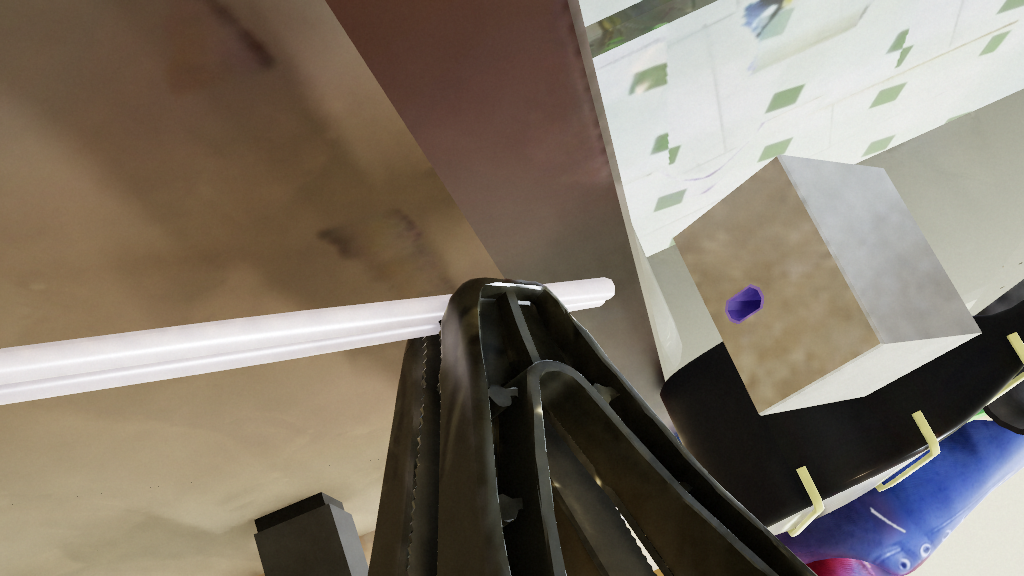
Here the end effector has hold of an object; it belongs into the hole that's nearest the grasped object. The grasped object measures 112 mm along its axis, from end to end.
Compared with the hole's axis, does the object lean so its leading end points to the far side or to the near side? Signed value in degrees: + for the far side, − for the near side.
2
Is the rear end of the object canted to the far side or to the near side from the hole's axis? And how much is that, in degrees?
2° to the near side
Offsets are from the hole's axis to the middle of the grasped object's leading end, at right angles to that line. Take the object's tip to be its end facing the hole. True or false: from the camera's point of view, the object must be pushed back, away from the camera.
True
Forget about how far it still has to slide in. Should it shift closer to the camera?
No
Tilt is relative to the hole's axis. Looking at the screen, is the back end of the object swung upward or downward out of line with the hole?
downward
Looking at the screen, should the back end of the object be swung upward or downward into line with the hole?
upward
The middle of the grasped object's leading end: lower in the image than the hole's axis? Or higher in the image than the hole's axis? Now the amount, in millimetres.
3 mm higher
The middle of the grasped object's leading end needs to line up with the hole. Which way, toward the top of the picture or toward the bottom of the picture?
down
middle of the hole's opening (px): [744, 304]
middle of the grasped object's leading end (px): [602, 291]
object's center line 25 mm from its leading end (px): [474, 309]
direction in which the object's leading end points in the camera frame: [0.70, -0.09, 0.71]
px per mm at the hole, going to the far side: 5.0
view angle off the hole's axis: 34°
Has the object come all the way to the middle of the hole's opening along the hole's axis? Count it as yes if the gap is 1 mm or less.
no
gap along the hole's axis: 37 mm
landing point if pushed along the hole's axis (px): [751, 287]
